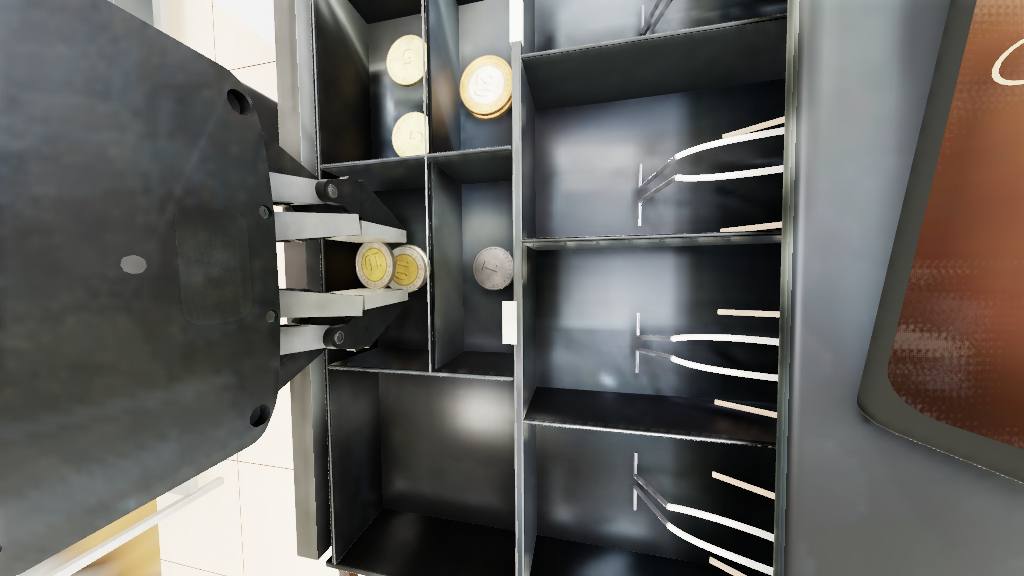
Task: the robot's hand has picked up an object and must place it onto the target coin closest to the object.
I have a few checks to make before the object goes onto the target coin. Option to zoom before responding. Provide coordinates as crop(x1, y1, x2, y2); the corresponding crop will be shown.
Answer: crop(310, 200, 440, 330)
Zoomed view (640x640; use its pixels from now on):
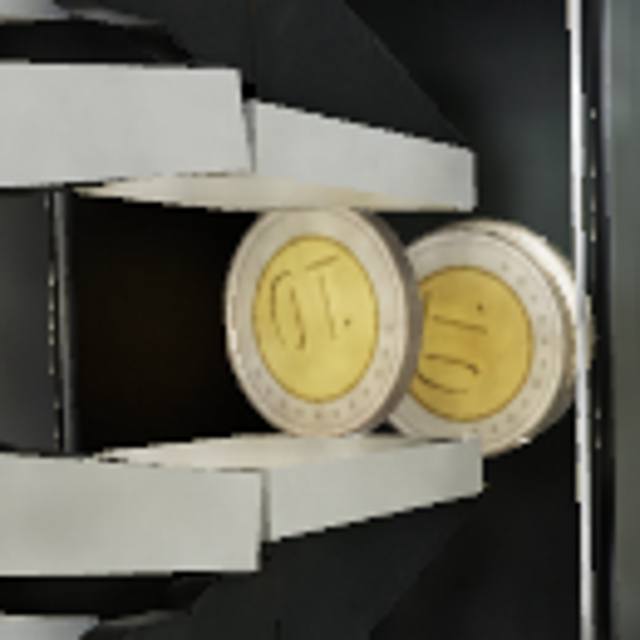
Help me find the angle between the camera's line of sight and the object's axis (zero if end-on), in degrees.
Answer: 46°
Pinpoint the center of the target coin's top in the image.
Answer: (461, 344)
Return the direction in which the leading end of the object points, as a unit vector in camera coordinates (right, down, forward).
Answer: [0.38, -0.07, 0.92]
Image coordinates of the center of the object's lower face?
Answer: (327, 319)
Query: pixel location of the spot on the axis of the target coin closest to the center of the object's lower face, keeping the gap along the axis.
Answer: (400, 342)
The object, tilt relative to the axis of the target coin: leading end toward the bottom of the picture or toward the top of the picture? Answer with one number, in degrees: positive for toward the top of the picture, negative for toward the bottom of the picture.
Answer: 2
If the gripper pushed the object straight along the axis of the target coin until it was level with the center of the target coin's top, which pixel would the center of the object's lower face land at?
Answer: (393, 322)
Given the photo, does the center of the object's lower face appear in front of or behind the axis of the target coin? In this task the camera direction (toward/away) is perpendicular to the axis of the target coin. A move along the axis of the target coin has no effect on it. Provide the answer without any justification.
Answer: behind
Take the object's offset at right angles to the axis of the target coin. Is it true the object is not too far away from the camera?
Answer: No
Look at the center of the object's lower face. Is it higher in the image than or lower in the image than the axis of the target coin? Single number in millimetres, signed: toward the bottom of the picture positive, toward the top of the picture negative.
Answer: -2.3
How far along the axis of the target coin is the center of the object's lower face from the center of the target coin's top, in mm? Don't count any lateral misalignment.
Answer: 11.8 mm
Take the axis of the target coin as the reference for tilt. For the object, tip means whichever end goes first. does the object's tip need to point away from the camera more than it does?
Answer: yes
